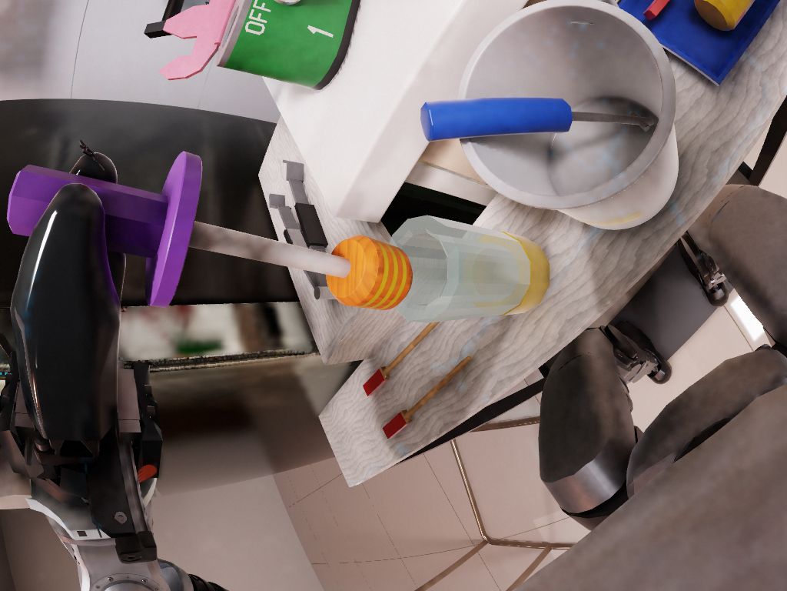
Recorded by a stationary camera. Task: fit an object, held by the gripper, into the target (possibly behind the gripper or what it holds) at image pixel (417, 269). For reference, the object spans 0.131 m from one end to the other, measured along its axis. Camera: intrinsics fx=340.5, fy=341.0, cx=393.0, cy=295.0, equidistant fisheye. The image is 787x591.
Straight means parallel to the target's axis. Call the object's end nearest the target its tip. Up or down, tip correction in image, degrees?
Up 8°

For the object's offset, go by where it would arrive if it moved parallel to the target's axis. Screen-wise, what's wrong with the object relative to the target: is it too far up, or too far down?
It's too far down on the screen.

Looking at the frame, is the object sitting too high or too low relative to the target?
Too low

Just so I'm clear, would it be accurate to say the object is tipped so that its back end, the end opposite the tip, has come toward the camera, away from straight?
Yes

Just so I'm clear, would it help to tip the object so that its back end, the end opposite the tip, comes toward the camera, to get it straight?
No

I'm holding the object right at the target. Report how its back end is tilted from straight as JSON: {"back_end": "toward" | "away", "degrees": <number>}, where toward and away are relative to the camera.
{"back_end": "toward", "degrees": 8}
